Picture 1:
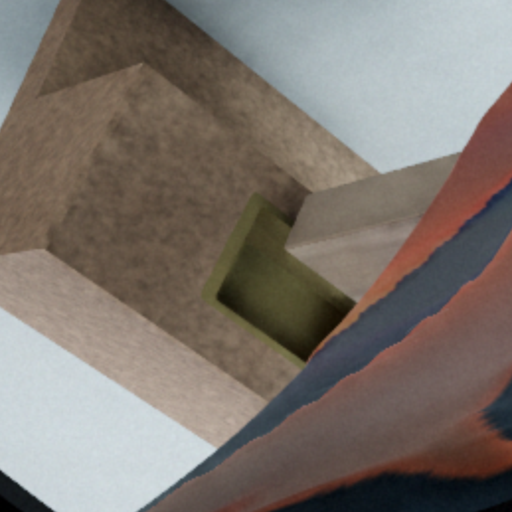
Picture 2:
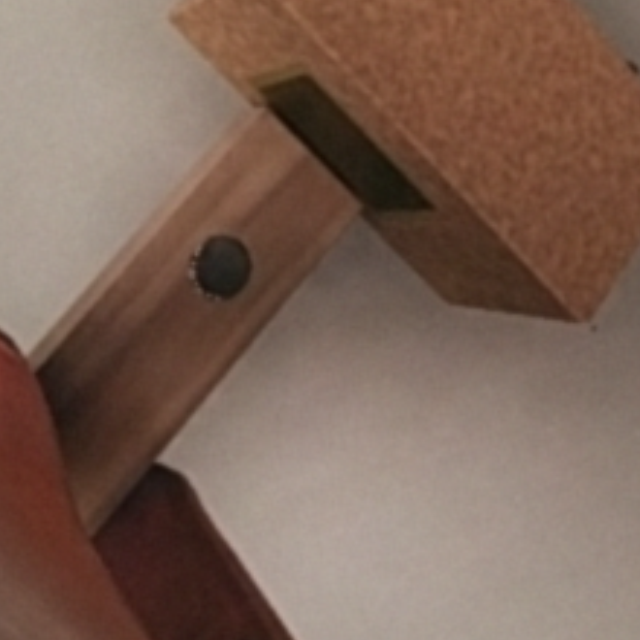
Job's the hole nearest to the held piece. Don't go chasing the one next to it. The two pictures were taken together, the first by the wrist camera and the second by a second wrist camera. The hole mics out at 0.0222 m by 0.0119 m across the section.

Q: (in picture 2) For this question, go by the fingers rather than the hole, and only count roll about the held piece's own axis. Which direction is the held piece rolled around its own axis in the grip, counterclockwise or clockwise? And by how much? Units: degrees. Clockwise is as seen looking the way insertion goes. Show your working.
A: Across its leading end, its midline runs from [254, 105] to [351, 204]
Square in the fingers, that would run from [258, 105] to [347, 203]
So it's rolled about 6° counterclockwise
So: 6 degrees counterclockwise
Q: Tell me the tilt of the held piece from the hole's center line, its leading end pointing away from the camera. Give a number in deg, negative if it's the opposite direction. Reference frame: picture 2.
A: -5
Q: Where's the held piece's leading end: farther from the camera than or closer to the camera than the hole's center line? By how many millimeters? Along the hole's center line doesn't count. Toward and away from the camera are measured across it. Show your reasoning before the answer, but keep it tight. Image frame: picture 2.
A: Picture 2: leading end at [303, 155], hole at [345, 147]
Picture 1: leading end at [350, 264], hole at [312, 305]
Let g be the gap along the axis, d the offset away from picture 2's camera, and s the offset to the right in picture 2
s ≈ -3.2 mm
In picture 2 it looks 3.8 mm out along the axis: 0.91 g + 0.41 d + 0.01 s = 3.8
In picture 1 it looks -4.2 mm across the axis (down is positive): -0.97 d - 0.24 s = -4.2
Solving: g = 1.9 mm, d = 5.1 mm
So: 5.1 mm farther
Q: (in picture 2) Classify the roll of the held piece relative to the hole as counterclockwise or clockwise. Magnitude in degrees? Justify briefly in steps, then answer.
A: Across its leading end, its midline runs from [254, 105] to [351, 204]
Matched to the hole, that would run from [254, 105] to [351, 204]
So it's rolled about 0°
So: 0 degrees
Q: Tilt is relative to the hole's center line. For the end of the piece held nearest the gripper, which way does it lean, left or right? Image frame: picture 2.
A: left
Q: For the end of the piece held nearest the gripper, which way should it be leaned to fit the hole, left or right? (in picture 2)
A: right
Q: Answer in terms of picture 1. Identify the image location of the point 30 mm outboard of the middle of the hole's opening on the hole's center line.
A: [487, 291]
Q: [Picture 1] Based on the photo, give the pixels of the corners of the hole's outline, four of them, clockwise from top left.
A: [261, 205], [402, 311], [361, 402], [214, 298]
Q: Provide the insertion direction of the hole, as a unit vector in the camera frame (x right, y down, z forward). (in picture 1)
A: [-0.59, 0.10, 0.80]
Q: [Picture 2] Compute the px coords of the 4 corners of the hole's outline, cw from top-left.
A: [257, 88], [307, 73], [438, 210], [377, 211]
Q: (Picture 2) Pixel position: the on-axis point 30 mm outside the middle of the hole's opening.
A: [187, 350]
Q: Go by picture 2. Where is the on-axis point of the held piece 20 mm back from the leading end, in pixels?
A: [198, 280]
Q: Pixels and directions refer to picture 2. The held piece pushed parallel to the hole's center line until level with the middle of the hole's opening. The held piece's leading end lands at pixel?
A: [312, 144]
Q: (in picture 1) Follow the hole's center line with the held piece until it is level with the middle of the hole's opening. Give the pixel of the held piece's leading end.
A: [341, 265]
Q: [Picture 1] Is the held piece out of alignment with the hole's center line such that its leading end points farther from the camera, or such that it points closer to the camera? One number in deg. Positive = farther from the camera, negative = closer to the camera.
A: -3
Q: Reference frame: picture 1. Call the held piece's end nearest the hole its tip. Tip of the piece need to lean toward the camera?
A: No
